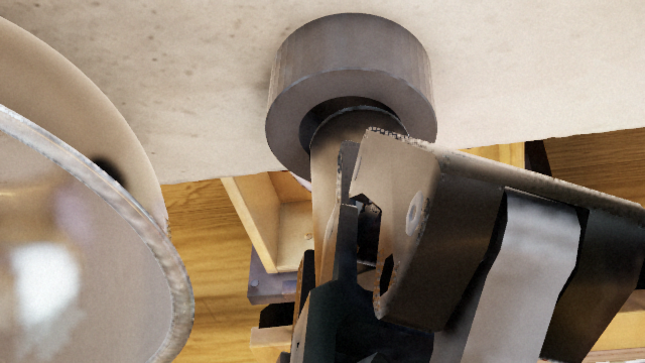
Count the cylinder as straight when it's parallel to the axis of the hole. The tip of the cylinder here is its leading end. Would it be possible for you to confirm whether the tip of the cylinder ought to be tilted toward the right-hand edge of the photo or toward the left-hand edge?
It ought to be tilted toward the right-hand edge.

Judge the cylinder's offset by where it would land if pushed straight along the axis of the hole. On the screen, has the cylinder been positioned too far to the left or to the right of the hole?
It has been positioned too far to the right.

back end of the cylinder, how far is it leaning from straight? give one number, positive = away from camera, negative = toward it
-18°

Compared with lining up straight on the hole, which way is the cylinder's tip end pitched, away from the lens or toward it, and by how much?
Away from the lens, 18°
